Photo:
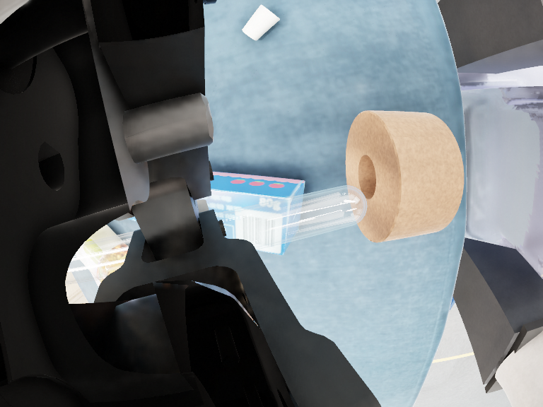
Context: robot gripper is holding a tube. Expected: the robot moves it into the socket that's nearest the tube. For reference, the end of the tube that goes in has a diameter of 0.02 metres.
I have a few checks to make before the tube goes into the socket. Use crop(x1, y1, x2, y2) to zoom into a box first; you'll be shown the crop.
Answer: crop(210, 80, 430, 300)
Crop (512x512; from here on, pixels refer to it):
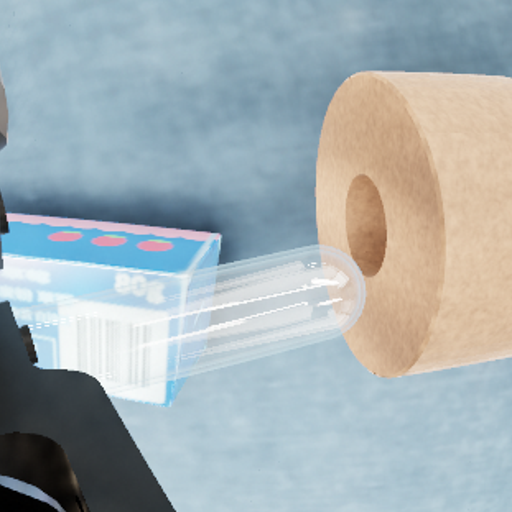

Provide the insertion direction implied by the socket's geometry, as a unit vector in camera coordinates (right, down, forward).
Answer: [0.99, -0.10, 0.02]

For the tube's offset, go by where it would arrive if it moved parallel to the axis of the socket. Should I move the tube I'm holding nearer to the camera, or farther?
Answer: I should move it nearer.

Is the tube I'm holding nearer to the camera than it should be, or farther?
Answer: It's farther than it should be.

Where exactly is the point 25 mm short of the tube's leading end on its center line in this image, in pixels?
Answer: (252, 308)

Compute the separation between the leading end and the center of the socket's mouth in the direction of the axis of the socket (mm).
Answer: 1.1

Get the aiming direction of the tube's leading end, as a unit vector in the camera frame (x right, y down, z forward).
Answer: [0.97, -0.21, 0.13]

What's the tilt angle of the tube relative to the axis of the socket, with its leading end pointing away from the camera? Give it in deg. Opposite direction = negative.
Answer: 7

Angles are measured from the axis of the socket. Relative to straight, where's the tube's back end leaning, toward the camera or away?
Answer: It's leaning toward the camera.

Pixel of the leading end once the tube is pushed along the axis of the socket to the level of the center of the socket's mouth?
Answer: (363, 282)

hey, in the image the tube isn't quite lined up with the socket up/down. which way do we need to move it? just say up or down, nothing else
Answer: up

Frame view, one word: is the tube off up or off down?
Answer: down

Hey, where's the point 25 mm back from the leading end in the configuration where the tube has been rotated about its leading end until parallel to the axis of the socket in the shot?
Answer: (247, 294)

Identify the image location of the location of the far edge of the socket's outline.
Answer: (346, 229)

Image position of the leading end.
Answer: (359, 282)

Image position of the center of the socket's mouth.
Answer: (364, 225)

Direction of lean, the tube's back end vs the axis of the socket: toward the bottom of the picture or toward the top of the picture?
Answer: Down

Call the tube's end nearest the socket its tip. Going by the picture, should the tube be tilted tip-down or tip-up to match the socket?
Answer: tip-down
